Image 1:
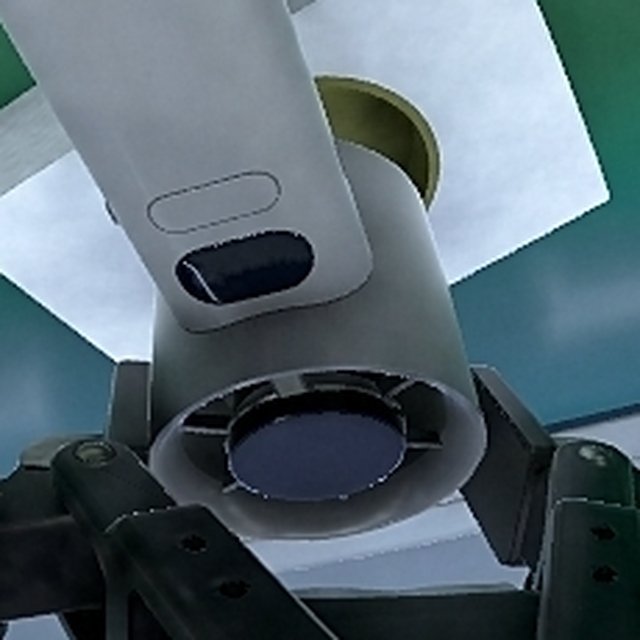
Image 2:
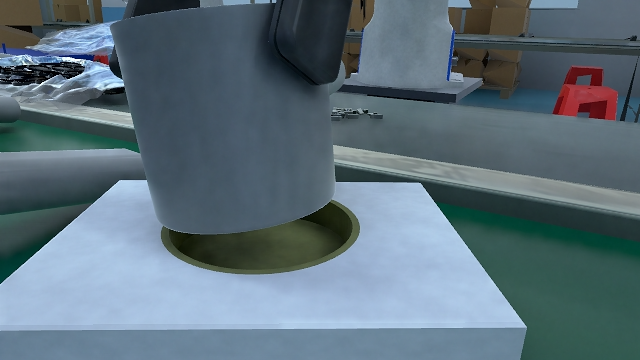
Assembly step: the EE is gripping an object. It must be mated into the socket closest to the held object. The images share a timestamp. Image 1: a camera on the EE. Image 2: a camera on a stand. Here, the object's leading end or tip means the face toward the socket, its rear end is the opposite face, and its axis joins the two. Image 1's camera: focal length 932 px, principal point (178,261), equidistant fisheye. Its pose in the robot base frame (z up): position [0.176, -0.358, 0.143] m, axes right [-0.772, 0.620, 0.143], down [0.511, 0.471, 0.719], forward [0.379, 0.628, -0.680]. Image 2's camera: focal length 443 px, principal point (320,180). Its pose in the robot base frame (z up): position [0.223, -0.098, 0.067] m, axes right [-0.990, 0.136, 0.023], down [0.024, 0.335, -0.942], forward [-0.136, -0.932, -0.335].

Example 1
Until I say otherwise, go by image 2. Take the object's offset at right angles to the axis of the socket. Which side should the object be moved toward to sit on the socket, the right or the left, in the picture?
right
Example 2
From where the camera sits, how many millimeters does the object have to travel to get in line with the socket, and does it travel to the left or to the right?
4 mm, to the right
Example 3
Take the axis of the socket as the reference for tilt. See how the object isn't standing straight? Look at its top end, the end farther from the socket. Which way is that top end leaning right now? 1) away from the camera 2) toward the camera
1
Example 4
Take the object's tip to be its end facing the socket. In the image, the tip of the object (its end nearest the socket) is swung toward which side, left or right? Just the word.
right
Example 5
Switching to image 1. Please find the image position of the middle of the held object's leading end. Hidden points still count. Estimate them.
(292,237)
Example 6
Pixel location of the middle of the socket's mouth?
(299,198)
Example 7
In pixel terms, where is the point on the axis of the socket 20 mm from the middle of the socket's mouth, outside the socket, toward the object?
(323,268)
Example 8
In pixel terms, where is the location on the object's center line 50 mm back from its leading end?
(316,448)
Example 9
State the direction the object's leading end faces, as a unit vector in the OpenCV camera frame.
[0.00, -0.73, 0.68]
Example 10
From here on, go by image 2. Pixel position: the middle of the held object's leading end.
(248,200)
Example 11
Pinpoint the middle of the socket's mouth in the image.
(263,222)
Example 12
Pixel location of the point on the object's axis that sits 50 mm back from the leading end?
(222,32)
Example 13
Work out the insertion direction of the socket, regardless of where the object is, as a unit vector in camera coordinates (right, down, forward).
[-0.02, 0.94, 0.33]
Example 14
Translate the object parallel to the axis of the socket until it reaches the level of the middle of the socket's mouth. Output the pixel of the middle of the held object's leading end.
(249,223)
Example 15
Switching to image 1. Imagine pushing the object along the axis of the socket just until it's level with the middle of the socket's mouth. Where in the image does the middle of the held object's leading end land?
(284,210)
